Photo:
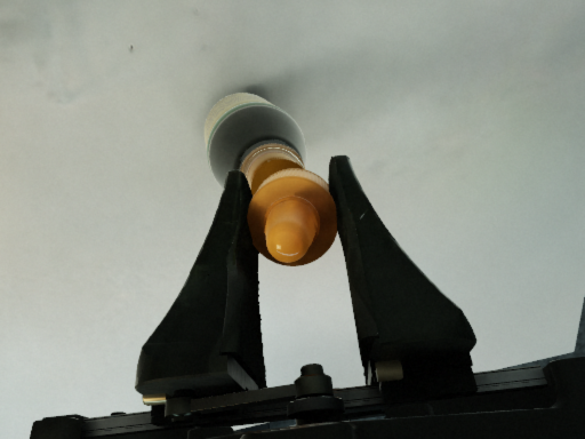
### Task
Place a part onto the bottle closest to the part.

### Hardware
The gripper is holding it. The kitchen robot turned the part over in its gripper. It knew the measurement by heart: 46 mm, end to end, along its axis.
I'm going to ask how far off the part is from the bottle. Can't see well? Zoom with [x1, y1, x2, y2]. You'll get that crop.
[180, 110, 380, 310]
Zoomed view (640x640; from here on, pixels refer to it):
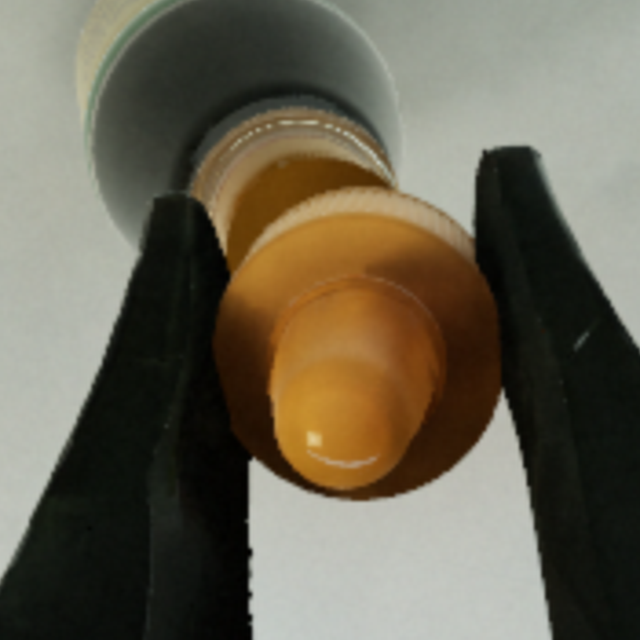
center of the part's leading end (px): x=366, y=323
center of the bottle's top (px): x=320, y=251
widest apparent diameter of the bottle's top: 190 px
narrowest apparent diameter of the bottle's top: 178 px
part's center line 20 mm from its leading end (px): x=356, y=363
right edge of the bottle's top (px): x=413, y=246
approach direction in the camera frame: [-0.21, -0.34, 0.92]
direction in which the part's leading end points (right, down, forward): [0.05, -0.22, 0.97]
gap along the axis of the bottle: 29.8 mm
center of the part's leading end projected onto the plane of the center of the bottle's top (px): x=317, y=250
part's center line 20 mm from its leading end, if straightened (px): x=409, y=388
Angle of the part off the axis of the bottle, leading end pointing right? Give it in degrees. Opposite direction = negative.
15
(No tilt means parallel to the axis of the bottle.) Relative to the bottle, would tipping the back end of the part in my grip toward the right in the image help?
Yes
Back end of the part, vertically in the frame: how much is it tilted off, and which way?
8°, up
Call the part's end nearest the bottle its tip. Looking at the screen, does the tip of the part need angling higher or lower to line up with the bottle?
Higher
